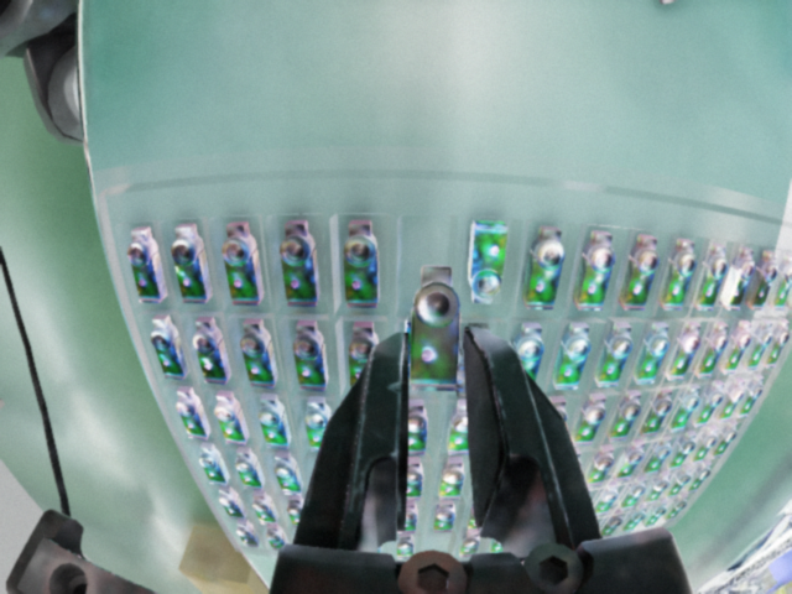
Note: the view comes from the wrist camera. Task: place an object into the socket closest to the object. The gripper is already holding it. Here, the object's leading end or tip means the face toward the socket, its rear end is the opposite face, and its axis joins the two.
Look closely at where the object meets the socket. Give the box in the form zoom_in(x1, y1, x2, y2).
zoom_in(330, 180, 620, 470)
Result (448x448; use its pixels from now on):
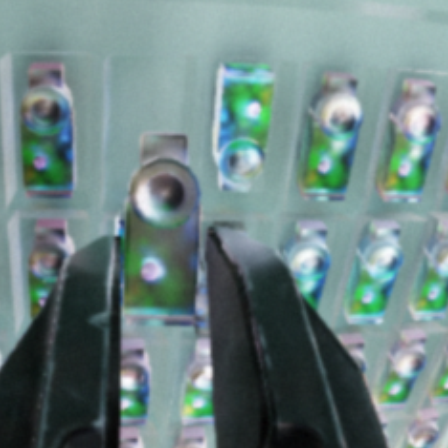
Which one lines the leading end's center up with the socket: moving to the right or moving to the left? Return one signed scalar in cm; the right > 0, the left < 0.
0.02
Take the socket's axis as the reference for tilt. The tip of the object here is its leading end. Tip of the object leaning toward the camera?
No
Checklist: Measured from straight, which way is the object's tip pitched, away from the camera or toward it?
The tip is pitched 21° away from the camera.
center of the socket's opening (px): [147, 138]
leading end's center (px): [160, 224]
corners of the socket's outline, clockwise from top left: [103, 54], [198, 57], [185, 212], [100, 211]
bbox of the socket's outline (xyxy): [100, 54, 198, 212]
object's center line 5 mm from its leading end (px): [162, 229]
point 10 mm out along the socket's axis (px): [150, 155]
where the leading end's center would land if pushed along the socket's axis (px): [146, 137]
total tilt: 21 deg
